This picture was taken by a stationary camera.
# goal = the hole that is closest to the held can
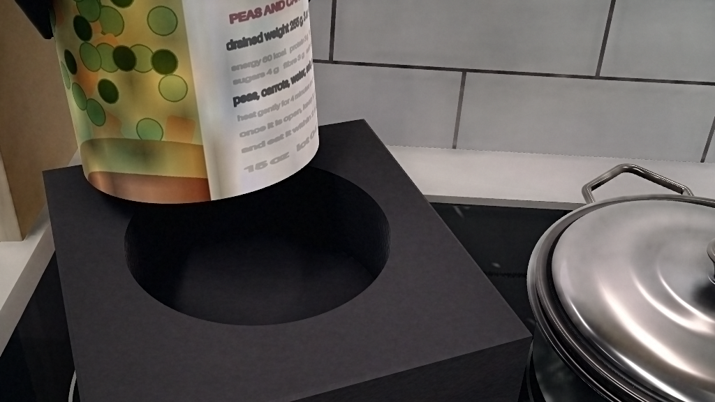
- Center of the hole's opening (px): [259, 232]
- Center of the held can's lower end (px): [203, 150]
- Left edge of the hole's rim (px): [123, 240]
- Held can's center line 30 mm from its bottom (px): [187, 43]
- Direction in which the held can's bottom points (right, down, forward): [0.05, 0.88, 0.46]
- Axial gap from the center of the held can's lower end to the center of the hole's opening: 8 mm
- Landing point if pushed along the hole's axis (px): [205, 173]
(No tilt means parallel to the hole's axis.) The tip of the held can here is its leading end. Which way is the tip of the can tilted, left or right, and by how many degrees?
Right, 4 degrees
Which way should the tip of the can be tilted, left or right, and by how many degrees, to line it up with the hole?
Left, 4 degrees
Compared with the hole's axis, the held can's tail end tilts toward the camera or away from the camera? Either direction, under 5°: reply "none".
Away
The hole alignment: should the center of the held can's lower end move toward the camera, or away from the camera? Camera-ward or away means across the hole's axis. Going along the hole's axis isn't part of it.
Toward
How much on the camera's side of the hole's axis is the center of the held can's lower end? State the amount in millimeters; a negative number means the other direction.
-28
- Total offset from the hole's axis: 31 mm
